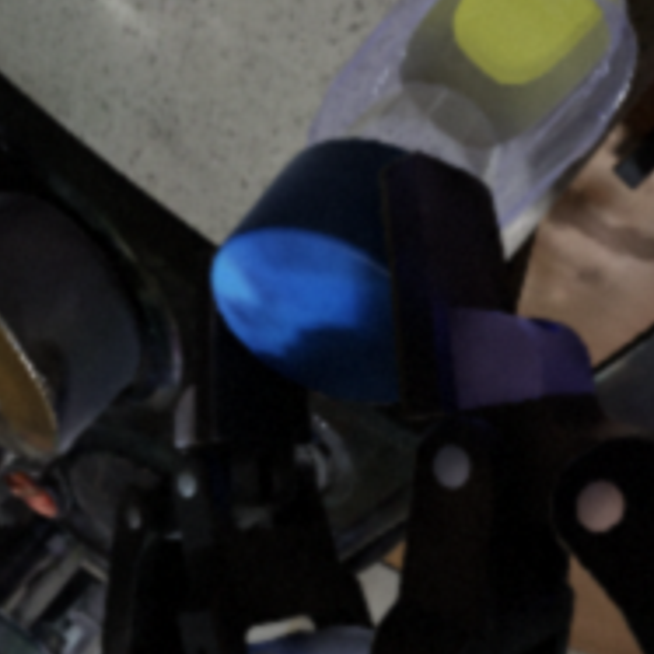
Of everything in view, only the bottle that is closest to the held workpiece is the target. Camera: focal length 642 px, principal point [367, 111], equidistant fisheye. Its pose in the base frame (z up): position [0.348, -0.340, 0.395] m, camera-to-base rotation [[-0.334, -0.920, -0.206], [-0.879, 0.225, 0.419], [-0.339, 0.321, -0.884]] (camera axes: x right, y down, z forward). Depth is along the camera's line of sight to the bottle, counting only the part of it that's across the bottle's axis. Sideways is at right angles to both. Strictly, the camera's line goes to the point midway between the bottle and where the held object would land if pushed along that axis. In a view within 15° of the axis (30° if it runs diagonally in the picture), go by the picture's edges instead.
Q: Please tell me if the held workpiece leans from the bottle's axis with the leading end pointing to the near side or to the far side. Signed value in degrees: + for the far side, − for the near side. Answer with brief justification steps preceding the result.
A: If it were straight, the held workpiece would be seen about 35° from end-on
It's seen about 45° from end-on
Its tail end leans 45 - 35 = 10° to the far side, so its leading end points to the near side
Final answer: -10
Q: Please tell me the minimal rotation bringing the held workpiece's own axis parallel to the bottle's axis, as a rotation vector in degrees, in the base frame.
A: [5, 10, 0]
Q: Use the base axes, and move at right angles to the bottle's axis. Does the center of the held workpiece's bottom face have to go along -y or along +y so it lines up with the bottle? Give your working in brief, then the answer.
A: Move right ≈ -0.3 mm, along [-0.76, -0.65, 0.00]
Move to the far side ≈ 2.4 mm, along [-0.65, 0.76, 0.00]
y: -0.3 × -0.65 + 2.4 × 0.76 = 2.0 mm
Final answer: +y
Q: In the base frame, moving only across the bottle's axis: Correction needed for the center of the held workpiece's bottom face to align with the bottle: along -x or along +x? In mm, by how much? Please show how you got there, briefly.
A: Move right ≈ -0.3 mm, along [-0.76, -0.65, 0.00]
Move to the far side ≈ 2.4 mm, along [-0.65, 0.76, 0.00]
x: -0.3 × -0.76 + 2.4 × -0.65 = -1.3 mm
Final answer: -x, 1.3 mm
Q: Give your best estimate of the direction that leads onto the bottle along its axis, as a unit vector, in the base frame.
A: [0.00, 0.00, -1.00]
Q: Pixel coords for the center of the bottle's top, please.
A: [399, 192]
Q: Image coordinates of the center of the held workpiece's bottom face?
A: [377, 228]
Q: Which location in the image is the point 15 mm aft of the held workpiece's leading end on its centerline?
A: [348, 281]
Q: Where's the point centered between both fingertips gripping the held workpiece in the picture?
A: [332, 217]
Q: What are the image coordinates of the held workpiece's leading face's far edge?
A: [336, 284]
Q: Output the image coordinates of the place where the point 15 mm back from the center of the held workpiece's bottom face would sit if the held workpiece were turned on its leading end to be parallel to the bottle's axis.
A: [348, 269]
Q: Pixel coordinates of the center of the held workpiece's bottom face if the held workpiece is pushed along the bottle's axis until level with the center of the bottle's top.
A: [406, 185]
